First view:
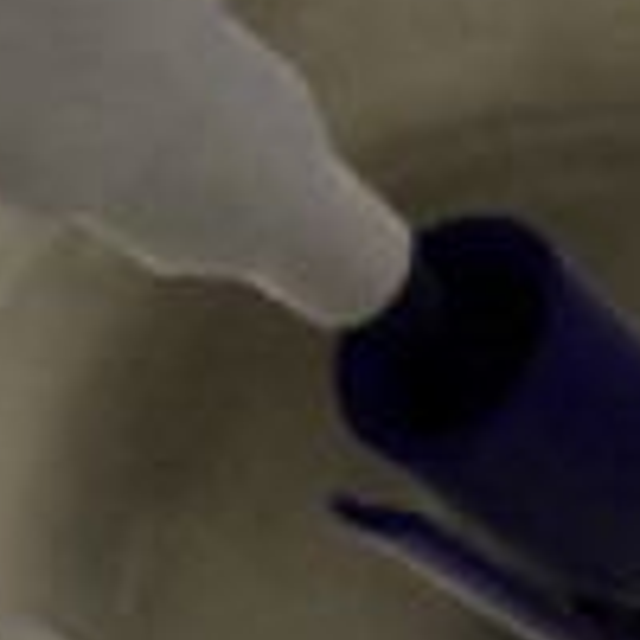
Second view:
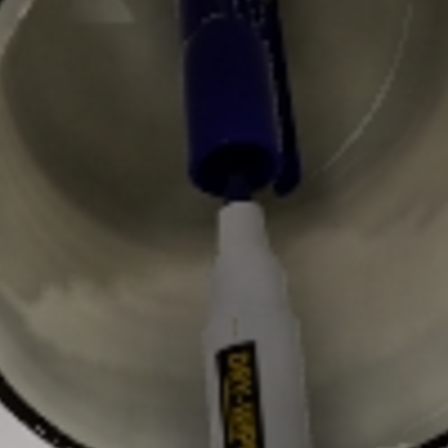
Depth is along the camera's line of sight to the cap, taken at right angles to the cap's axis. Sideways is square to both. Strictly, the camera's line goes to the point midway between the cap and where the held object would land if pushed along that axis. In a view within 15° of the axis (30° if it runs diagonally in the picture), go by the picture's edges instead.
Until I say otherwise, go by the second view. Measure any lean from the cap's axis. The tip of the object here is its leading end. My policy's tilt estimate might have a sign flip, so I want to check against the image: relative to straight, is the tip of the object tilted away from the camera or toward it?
The tip is tilted toward the camera.

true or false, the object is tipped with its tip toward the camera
true

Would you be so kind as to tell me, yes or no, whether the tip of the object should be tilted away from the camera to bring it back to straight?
Yes
